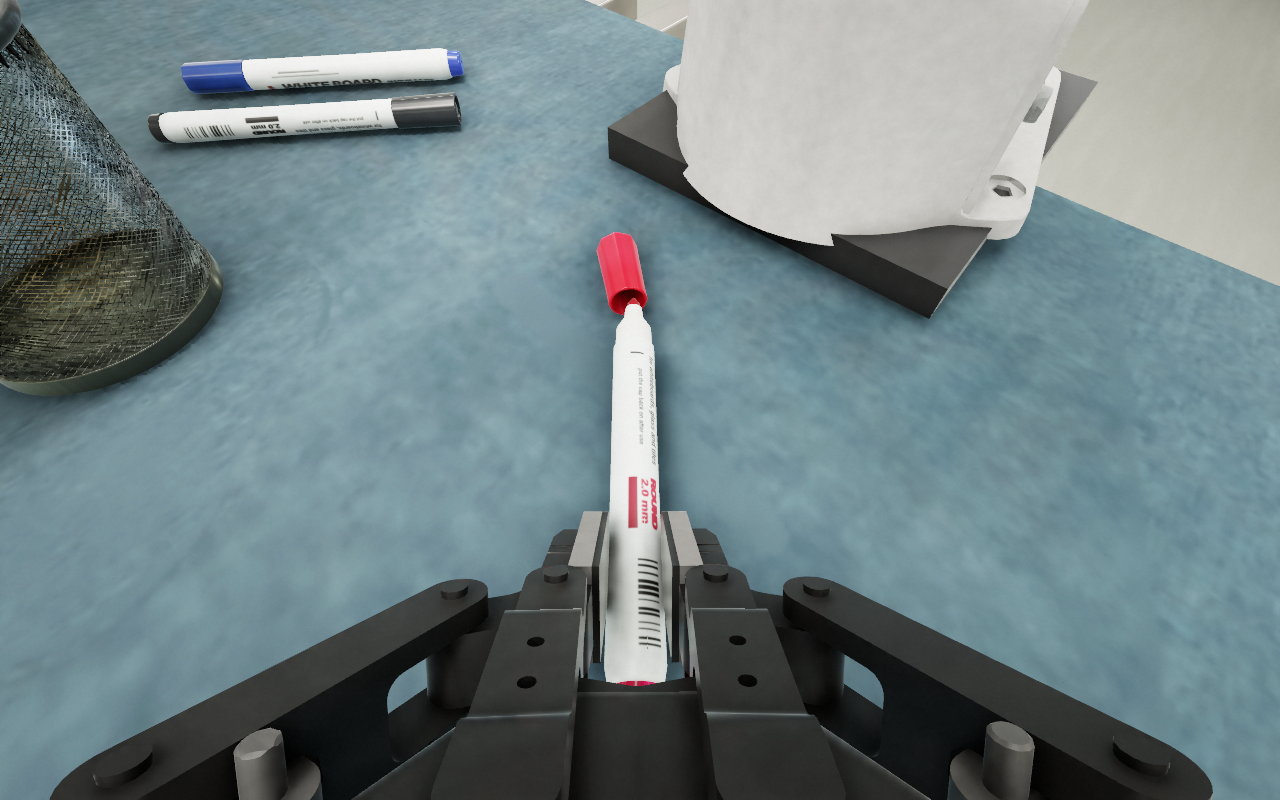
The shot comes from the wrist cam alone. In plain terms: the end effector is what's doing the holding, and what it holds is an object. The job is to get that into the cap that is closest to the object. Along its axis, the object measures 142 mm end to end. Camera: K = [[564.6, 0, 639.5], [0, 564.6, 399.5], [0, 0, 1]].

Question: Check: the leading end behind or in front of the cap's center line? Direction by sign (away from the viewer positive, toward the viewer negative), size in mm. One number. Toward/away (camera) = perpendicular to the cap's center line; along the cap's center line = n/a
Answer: -2
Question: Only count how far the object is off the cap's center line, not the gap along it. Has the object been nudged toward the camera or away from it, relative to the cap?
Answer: Toward it
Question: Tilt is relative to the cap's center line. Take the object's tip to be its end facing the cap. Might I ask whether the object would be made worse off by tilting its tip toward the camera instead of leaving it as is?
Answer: No
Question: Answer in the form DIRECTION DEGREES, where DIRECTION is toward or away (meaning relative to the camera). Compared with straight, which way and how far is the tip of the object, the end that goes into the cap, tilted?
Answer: away 4
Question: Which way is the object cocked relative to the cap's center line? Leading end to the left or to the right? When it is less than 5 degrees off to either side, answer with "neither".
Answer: right
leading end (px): (633, 299)
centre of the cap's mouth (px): (628, 301)
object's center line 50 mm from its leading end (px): (634, 402)
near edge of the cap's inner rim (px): (625, 289)
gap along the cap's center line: 1 mm
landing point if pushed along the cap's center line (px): (632, 296)
